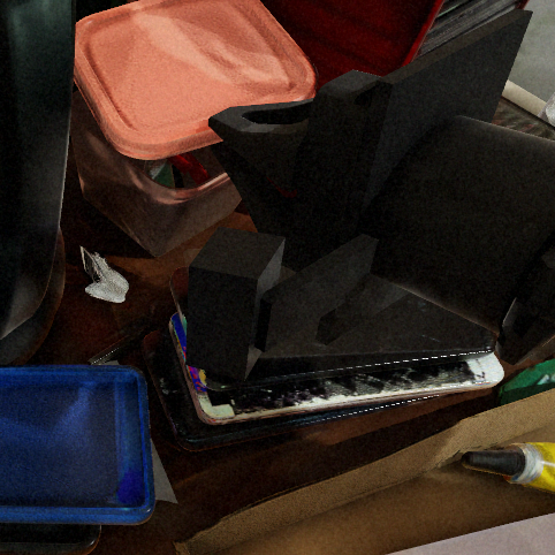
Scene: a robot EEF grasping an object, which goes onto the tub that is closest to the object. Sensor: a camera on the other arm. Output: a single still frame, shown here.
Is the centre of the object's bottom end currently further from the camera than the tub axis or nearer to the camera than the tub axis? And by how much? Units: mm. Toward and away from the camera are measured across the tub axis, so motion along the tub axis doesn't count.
nearer, 8.1 mm

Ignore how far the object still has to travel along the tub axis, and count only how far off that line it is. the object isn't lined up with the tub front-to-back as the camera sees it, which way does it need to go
back, away from the camera

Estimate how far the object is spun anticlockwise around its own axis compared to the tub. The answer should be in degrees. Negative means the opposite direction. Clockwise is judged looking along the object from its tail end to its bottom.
-21

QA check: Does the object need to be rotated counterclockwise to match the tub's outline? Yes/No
Yes
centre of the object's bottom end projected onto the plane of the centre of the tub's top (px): (172, 122)
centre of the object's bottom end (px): (183, 71)
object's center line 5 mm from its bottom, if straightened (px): (185, 61)

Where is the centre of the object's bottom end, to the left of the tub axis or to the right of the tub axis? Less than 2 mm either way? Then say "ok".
ok
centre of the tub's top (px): (177, 113)

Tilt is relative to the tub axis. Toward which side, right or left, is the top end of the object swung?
left
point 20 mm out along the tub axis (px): (185, 77)

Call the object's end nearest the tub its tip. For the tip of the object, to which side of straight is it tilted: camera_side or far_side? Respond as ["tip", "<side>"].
["tip", "far_side"]
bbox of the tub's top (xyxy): [50, 41, 307, 201]
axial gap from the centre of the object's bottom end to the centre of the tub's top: 27.4 mm

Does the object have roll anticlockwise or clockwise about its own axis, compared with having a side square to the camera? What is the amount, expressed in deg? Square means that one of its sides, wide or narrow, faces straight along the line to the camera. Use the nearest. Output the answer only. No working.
anticlockwise, 28°
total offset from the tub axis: 8.2 mm
